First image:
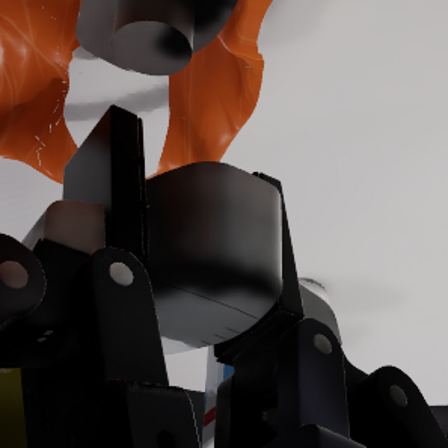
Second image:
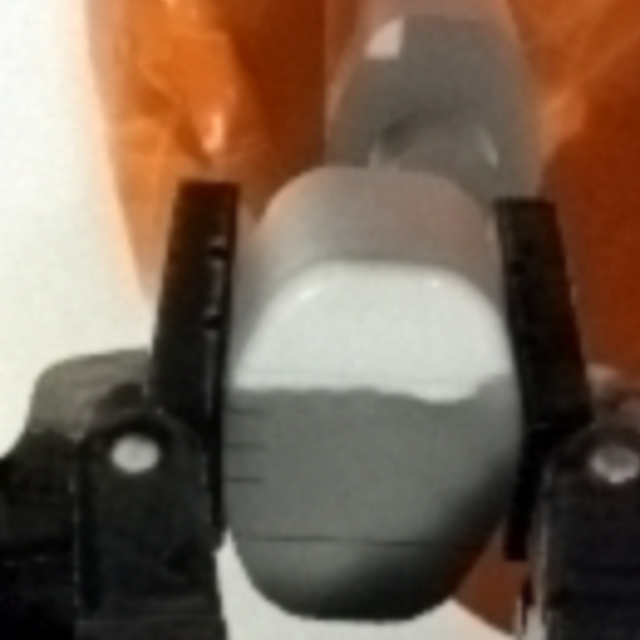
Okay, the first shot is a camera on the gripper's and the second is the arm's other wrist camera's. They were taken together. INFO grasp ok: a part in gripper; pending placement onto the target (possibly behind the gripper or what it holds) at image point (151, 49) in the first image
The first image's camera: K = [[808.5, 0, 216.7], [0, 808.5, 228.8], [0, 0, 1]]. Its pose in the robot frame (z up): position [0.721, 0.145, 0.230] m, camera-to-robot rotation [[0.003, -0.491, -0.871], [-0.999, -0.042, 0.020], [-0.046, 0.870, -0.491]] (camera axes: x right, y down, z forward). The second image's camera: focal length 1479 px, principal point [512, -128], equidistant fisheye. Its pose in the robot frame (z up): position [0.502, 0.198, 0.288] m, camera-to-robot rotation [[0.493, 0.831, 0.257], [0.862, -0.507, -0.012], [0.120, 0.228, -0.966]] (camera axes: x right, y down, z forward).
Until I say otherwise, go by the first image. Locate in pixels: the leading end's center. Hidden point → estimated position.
[182, 222]
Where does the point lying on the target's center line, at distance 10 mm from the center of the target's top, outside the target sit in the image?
[147, 85]
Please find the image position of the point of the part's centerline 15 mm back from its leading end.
[178, 287]
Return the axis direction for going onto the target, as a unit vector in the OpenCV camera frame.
[0.05, -0.87, 0.49]
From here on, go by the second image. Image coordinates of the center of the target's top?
[439, 202]
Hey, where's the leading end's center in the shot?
[361, 348]
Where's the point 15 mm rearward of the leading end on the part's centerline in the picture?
[366, 429]
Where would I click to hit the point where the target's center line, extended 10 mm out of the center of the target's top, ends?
[445, 236]
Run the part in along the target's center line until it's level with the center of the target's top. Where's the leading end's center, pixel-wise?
[353, 195]
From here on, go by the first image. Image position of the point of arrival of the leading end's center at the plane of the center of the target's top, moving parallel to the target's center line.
[193, 72]
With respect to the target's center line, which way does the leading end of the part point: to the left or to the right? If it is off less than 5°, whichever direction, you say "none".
none
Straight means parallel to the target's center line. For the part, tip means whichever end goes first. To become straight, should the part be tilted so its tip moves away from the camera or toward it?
It should be tilted so its tip moves toward the camera.
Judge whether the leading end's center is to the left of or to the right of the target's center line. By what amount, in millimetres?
10 mm right
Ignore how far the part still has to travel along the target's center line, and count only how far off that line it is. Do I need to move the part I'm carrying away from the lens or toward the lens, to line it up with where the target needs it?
I need to move it toward the lens.
